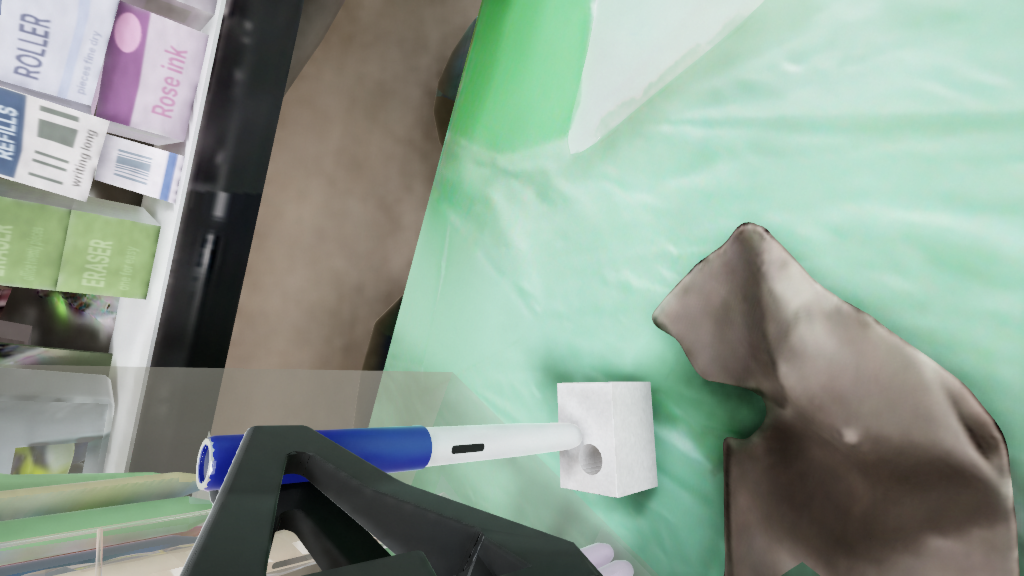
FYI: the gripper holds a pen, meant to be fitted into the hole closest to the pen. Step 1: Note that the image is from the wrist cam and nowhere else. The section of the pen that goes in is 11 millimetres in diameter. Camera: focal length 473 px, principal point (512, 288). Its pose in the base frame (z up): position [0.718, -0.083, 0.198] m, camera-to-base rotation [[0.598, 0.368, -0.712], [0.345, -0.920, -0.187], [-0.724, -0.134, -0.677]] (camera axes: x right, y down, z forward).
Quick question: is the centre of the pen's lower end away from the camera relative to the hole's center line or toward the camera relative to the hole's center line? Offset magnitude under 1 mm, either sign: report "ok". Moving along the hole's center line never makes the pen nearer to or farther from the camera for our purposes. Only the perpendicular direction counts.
away

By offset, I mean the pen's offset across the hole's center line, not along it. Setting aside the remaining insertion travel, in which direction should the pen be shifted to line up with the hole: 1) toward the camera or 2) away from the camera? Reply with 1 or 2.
1

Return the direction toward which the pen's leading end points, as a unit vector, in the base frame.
[-0.02, -0.05, -1.00]

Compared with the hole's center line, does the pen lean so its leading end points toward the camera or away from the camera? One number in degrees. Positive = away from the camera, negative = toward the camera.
+2

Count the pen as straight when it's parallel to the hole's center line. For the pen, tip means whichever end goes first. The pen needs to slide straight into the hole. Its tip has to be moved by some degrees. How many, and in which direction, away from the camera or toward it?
2 degrees, toward the camera.

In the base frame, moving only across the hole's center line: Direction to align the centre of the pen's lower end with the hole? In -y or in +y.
-y

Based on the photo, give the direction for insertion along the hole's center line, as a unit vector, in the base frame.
[0.00, 0.00, -1.00]

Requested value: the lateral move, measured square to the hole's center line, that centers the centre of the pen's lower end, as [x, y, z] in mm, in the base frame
[10.2, -4.8, 0.0]

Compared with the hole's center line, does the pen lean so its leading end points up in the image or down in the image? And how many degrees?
down, 1°

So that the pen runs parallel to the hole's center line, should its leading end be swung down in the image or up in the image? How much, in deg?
up, 1°

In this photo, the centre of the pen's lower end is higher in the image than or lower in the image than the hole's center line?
higher

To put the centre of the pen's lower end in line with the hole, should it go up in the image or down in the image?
down
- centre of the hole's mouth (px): (590, 459)
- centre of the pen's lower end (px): (575, 435)
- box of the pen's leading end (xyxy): [566, 424, 584, 446]
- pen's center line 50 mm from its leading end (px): (490, 441)
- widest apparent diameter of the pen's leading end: 22 px
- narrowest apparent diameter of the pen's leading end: 17 px
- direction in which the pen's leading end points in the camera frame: [0.70, 0.17, 0.70]
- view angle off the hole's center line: 38°
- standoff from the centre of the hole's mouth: 1.4 mm
